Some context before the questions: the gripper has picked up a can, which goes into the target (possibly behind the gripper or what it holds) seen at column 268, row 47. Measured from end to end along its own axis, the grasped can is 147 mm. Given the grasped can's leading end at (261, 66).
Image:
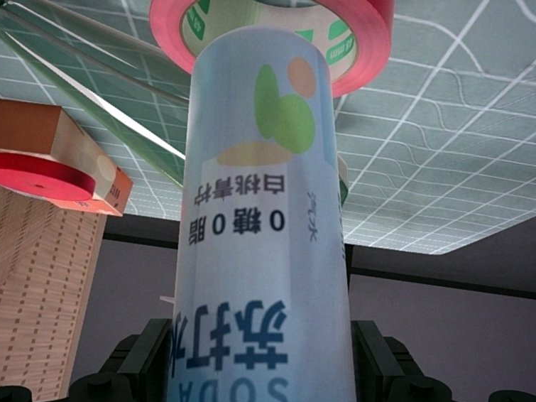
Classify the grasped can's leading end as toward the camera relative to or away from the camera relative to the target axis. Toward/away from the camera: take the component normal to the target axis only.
toward
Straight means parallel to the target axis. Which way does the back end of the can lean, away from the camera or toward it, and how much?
Toward the camera, 12.4 degrees.
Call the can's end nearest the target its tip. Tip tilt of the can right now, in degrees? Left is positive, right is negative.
+7.2°
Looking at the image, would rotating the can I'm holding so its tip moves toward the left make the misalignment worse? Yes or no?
Yes
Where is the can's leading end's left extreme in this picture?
(202, 61)
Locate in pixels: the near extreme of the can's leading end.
(266, 21)
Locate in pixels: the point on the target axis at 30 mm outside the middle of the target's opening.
(258, 111)
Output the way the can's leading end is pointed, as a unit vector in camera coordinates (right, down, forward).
[0.00, -0.90, 0.44]
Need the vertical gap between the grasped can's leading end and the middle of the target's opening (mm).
19.9 mm
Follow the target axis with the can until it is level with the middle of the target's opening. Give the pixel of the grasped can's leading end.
(268, 20)
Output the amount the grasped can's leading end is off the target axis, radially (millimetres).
18.6 mm
